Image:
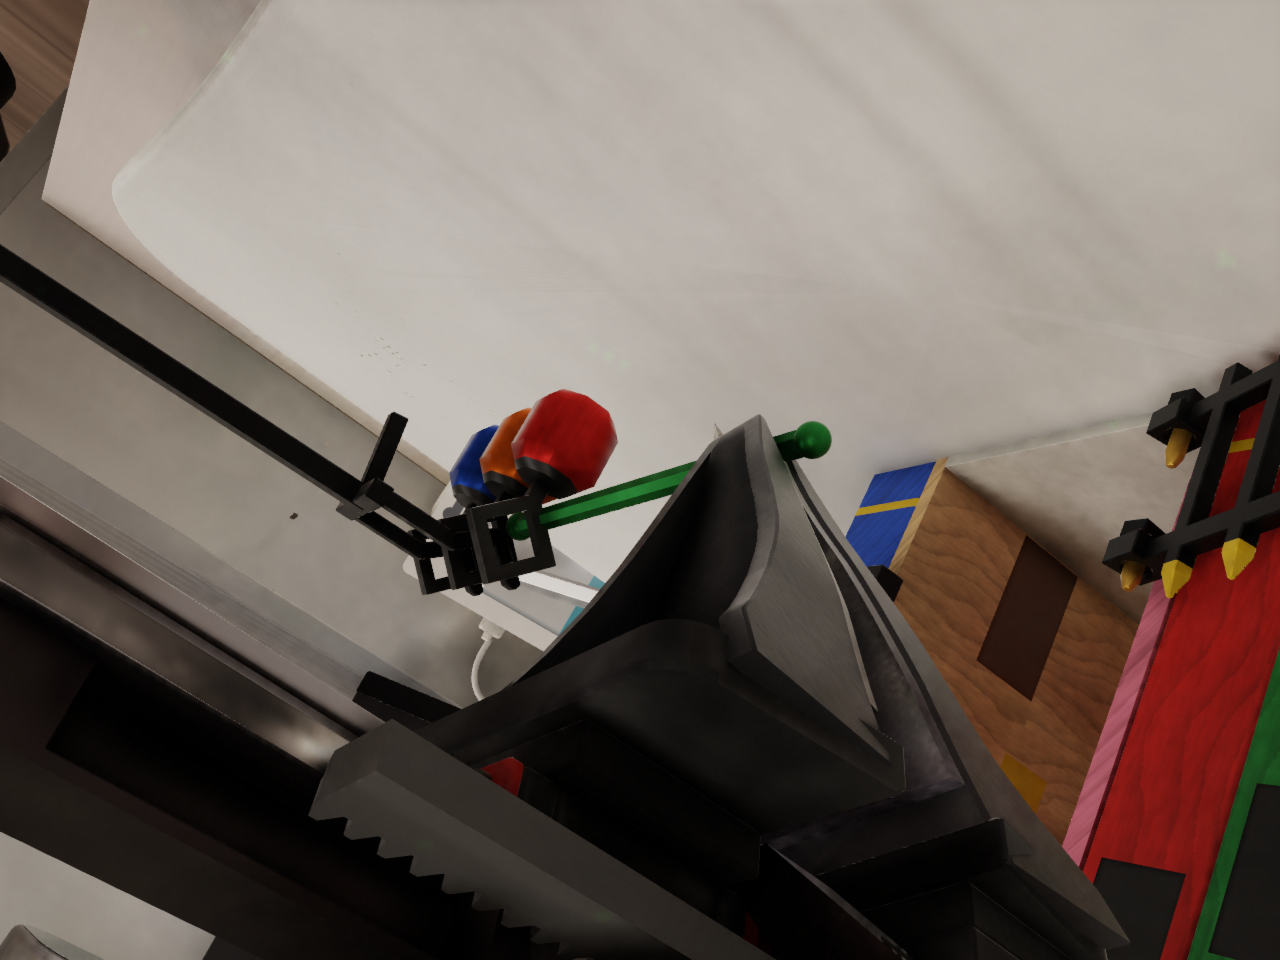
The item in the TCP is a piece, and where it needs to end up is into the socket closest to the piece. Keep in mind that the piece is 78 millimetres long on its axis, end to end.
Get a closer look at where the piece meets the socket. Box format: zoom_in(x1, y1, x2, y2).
zoom_in(390, 430, 610, 650)
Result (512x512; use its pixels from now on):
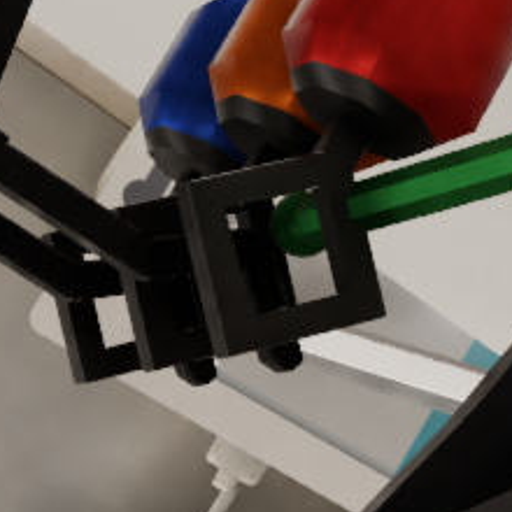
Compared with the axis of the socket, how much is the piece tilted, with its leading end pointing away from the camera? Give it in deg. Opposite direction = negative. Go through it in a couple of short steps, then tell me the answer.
If it were straight, the piece would be seen about 22° from end-on
It's seen about 36° from end-on
Its rear end leans 36 - 22 = 14° away from the camera, so its leading end points toward the camera
=> -14
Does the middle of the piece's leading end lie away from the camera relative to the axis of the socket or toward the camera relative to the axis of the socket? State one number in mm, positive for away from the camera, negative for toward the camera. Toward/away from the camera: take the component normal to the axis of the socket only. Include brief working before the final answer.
Leading end at x=284, y=229, socket at x=211, y=270
Gap along the axis ≈ 5.5 mm
Pushed straight in, it lands at x=260, y=236
Its miss has a component of 56.0 px away from the camera
Scale that way ≈ 11.35 px/mm
Offset = 56.0 / 11.35 = 4.9 mm
=> 4.9
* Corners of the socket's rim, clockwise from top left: x=152, y=230, x=247, y=210, x=269, y=310, x=175, y=332
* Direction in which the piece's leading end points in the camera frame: [-0.65, 0.20, 0.74]
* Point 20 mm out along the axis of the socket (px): x=302, y=246
